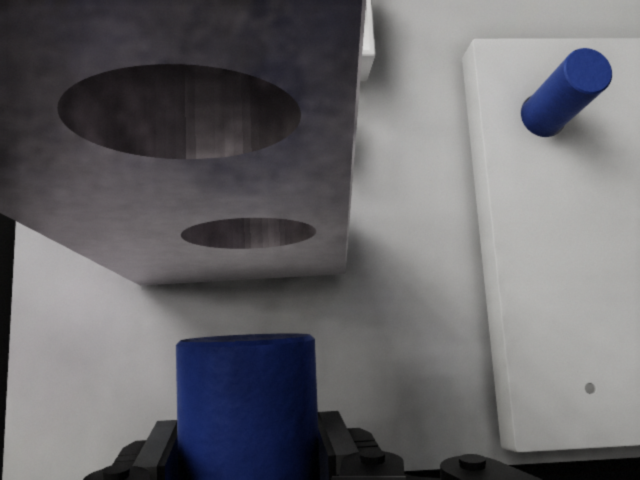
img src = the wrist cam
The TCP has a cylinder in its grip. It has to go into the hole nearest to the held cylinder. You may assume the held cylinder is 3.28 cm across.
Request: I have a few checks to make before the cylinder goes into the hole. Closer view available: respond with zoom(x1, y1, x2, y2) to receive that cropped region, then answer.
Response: zoom(90, 100, 470, 480)
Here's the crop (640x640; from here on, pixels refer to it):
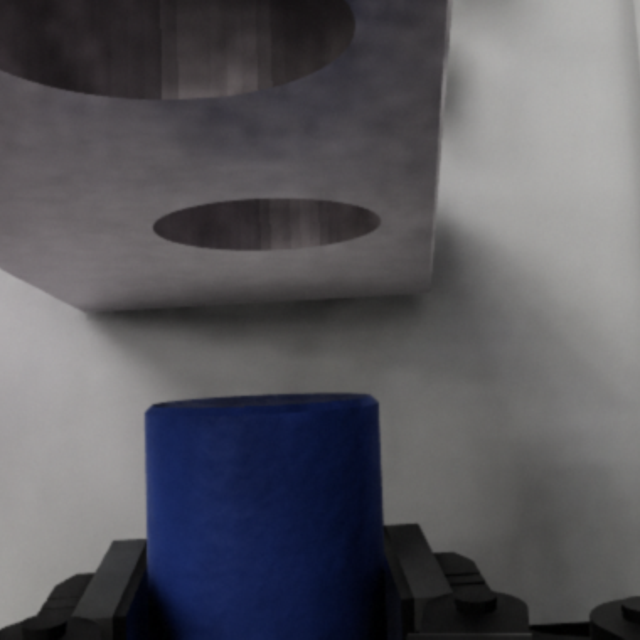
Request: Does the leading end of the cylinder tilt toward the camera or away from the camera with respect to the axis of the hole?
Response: Toward
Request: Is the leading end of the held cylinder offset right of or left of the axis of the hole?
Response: Left
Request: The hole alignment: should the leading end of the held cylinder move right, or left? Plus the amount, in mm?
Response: Right, 1.5 mm
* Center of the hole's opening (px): [268, 226]
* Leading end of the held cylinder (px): [262, 399]
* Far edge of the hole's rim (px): [268, 250]
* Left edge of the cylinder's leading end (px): [144, 405]
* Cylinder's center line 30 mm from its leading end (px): [269, 617]
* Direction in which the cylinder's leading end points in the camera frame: [-0.04, -1.00, 0.09]
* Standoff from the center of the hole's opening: 25.7 mm
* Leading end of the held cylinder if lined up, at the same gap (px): [273, 400]
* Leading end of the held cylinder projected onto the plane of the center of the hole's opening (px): [257, 222]
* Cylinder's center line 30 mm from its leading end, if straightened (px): [269, 622]
